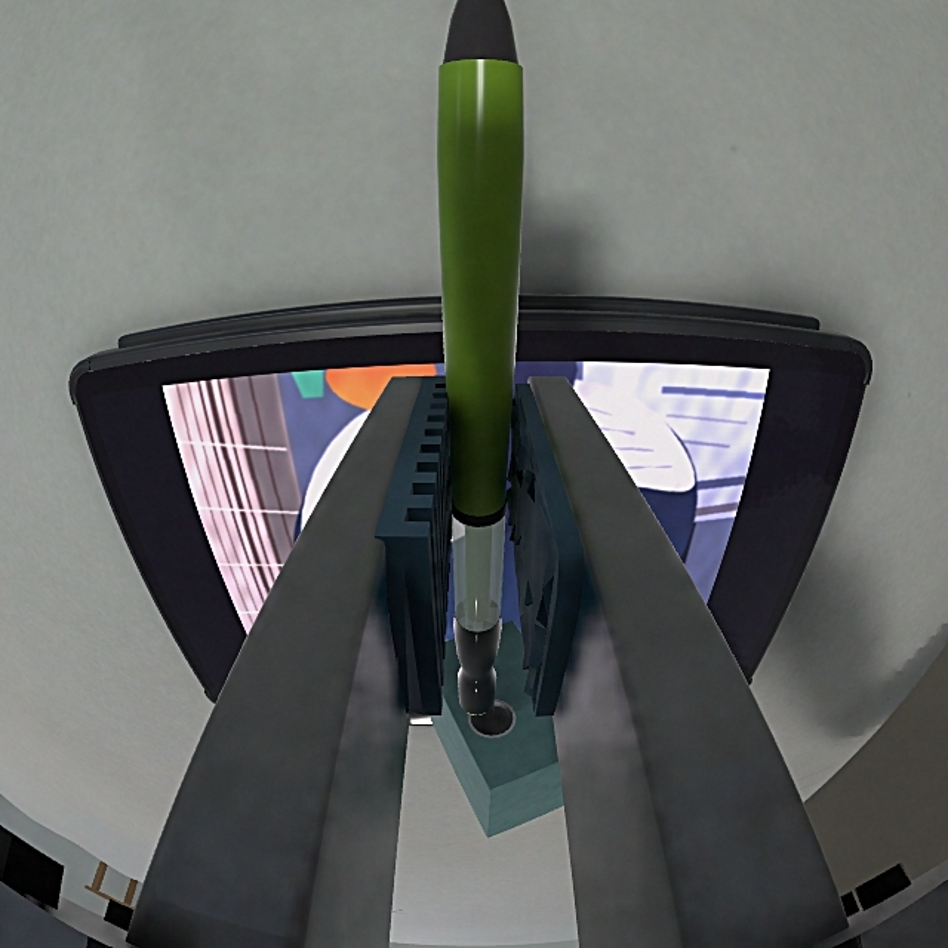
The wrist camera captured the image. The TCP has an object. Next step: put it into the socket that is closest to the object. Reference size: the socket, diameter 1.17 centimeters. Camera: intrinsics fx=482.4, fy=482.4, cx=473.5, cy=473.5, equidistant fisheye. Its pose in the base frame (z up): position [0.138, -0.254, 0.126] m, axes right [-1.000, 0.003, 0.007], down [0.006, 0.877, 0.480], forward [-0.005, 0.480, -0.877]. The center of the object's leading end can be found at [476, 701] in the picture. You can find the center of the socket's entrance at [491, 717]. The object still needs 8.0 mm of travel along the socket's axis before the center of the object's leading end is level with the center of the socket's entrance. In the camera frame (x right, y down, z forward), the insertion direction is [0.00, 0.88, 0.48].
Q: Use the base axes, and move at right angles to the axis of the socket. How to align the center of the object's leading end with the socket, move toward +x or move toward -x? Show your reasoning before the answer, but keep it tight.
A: Move to the right ≈ 4.2 mm, along [-1.00, 0.00, 0.04]
Move away from the viewer ≈ -0.2 mm, along [-0.04, 0.00, -1.00]
x: 4.2 × -1.0 + -0.2 × -0.04 = -4.2 mm
Answer: -x
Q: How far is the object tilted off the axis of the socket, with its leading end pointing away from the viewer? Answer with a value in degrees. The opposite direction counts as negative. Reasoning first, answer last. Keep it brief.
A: Leading end at [476, 701]
50 mm back along its center line: [477, 582]
If it were straight, that would be at [477, 558]
The difference has a component of 22.7 px toward the viewer
At about 3.33 px/mm, that's 22.7 / 3.33 = 6.8 mm
Its back end leans asin(6.8 / 50) = 8° that way, so its leading end points away from the viewer
Answer: 8
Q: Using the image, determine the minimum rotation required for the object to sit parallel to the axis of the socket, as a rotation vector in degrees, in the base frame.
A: [8, 0, 0]
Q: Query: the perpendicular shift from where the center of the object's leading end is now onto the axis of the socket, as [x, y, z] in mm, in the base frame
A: [-4.2, 0.0, 0.3]
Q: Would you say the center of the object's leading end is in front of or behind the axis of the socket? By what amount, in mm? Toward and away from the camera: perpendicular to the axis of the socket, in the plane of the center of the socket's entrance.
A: 0.2 mm behind
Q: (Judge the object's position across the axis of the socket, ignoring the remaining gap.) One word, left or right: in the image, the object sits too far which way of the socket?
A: left
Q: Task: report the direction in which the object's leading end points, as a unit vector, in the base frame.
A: [0.00, 0.99, -0.14]
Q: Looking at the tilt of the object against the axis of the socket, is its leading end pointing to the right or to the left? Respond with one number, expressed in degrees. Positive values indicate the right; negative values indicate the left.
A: 0
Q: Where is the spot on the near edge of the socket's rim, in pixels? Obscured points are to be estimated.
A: [491, 735]
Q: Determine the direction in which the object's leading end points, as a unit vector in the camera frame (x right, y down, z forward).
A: [0.00, 0.80, 0.60]
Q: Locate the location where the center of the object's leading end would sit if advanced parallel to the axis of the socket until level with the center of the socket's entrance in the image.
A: [476, 717]
